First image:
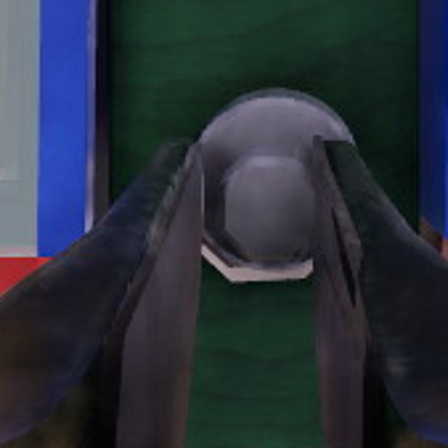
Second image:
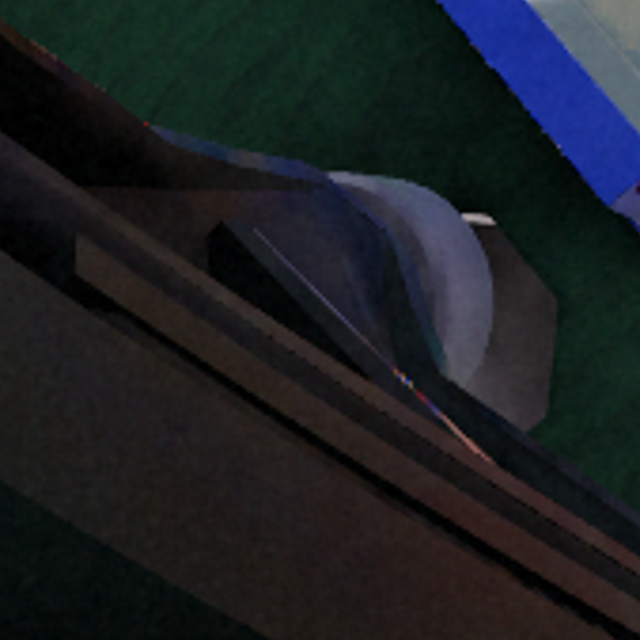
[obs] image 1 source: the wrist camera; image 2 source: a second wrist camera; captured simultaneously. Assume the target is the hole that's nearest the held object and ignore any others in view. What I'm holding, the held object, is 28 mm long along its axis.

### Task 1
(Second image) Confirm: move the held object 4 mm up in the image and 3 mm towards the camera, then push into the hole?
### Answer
Not yet. That move goes the wrong way. Swing the held object's rear end 6° up in the image and 6° towards the camera, pivoting on its leading end. Move the held object 4 mm down in the image and 3 mm towards the camera. Then slide it straight in.
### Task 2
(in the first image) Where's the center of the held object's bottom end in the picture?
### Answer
(276, 169)
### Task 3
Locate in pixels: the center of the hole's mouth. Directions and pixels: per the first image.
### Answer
(268, 194)
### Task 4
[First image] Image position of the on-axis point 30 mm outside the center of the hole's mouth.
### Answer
(293, 244)
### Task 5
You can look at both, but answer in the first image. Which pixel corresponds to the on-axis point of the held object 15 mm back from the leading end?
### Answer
(274, 189)
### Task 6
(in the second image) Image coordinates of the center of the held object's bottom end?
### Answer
(382, 302)
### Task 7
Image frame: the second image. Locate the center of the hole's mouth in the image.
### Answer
(417, 346)
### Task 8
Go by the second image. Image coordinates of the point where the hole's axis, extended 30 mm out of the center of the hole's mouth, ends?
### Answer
(306, 328)
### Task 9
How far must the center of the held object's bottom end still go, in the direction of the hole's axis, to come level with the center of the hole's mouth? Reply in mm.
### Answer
4 mm
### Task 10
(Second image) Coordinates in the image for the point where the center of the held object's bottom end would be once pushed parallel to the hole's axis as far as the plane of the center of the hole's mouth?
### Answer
(396, 305)
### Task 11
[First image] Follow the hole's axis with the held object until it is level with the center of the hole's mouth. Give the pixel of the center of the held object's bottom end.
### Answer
(273, 163)
